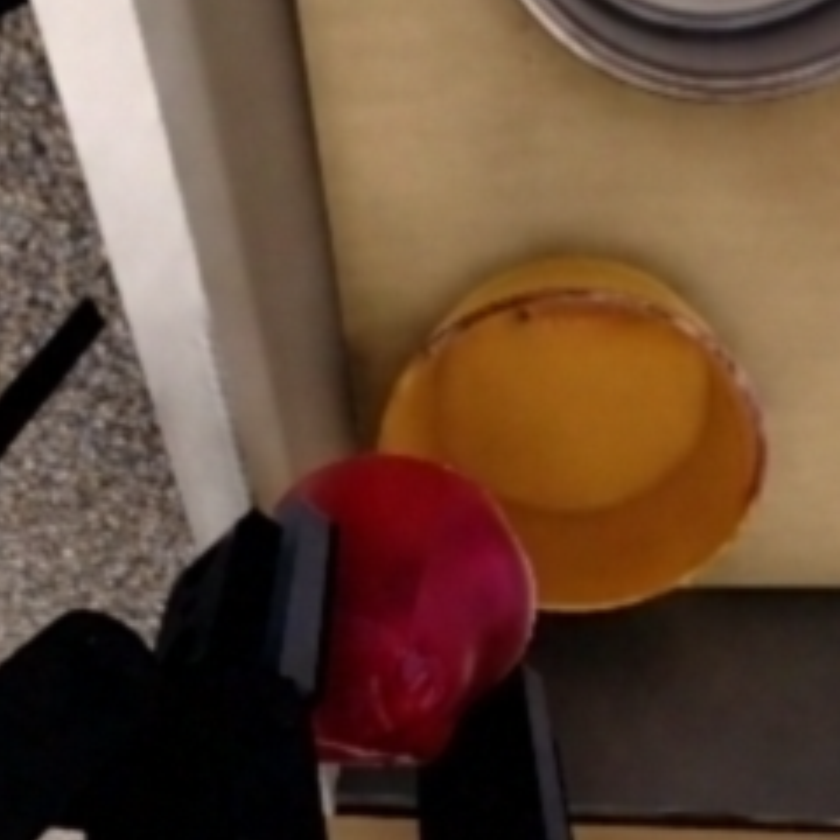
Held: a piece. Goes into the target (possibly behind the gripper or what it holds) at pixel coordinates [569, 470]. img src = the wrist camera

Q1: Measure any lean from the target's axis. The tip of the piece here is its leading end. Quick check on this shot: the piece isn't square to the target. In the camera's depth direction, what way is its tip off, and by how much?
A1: Away from the camera, 5°

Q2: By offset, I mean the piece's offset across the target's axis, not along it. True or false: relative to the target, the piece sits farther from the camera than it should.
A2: False

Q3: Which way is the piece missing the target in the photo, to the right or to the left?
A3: It's missing it to the left.

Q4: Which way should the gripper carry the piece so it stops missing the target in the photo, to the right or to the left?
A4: It should carry it to the right.

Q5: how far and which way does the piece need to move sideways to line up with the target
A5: 31.0 mm right
